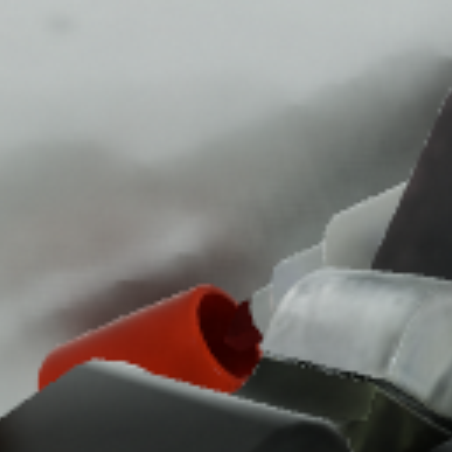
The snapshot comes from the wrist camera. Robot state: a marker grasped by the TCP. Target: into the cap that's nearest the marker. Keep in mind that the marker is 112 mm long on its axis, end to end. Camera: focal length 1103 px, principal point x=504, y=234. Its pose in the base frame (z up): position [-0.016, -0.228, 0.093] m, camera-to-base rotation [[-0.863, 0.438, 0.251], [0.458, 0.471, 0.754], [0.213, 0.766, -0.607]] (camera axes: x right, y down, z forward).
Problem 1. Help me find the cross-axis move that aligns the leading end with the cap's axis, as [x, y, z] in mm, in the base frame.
[0.0, -0.1, -0.4]
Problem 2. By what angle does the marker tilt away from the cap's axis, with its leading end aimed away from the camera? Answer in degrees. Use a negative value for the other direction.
+5.8
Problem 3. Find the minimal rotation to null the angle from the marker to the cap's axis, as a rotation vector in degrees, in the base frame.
[0, -7, -2]
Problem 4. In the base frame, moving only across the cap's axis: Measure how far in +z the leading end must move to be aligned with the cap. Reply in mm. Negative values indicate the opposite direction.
-0.4
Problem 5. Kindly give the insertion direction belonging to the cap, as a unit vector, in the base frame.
[1.00, 0.00, 0.00]
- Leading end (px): x=232, y=336
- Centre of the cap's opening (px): x=228, y=335
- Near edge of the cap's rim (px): x=206, y=346
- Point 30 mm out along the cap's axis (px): x=426, y=232
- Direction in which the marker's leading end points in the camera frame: [-0.87, 0.36, 0.34]
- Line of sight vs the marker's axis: 55.1 degrees
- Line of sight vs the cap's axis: 60.6 degrees
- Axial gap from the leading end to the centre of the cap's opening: 0.4 mm
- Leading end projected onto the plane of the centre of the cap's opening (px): x=229, y=337
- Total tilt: 7.1 degrees
